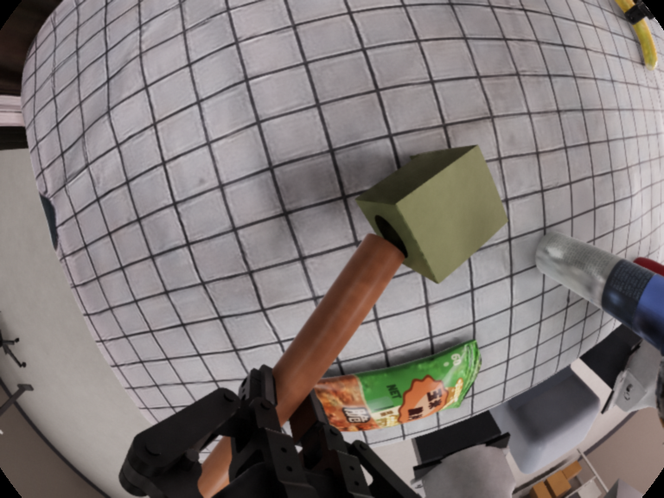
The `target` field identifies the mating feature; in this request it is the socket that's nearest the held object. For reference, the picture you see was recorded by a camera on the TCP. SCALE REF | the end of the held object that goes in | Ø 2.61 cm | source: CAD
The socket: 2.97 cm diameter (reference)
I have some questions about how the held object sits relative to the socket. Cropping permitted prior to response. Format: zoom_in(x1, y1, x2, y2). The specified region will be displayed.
zoom_in(220, 160, 450, 390)
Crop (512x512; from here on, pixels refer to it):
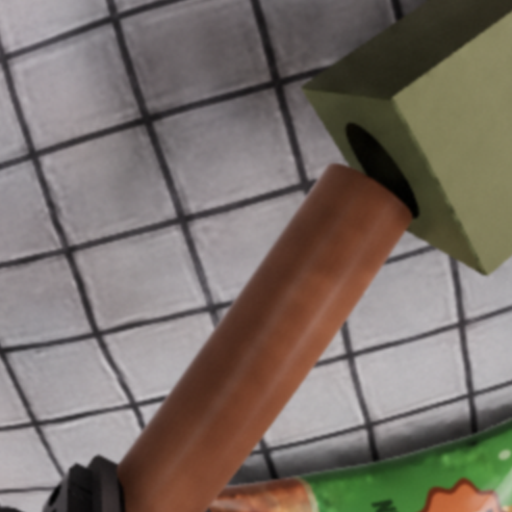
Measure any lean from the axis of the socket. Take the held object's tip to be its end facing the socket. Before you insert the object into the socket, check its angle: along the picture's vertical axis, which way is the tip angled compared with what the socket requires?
Up
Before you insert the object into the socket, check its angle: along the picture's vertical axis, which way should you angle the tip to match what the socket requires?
Down
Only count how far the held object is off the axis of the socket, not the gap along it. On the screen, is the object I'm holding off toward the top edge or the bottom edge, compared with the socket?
bottom
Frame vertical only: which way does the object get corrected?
Toward the top
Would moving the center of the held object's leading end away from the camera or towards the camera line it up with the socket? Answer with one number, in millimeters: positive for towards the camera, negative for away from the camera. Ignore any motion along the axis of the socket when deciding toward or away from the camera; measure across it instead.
2
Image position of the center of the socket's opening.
[381, 171]
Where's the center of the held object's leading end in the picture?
[371, 189]
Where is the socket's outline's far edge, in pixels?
[370, 179]
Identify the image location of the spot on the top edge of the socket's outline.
[346, 124]
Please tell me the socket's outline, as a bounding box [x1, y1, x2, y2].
[345, 122, 418, 218]
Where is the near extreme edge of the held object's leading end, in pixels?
[381, 183]
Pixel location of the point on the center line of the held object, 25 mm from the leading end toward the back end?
[317, 270]
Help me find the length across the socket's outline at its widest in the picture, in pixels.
117
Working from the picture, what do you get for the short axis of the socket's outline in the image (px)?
30
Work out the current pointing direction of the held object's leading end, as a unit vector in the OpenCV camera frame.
[0.57, -0.82, 0.07]
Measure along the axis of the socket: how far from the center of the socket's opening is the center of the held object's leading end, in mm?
4 mm
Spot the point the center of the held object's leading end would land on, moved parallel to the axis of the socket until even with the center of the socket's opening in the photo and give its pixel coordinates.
[384, 179]
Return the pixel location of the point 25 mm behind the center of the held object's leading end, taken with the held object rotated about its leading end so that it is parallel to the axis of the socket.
[293, 247]
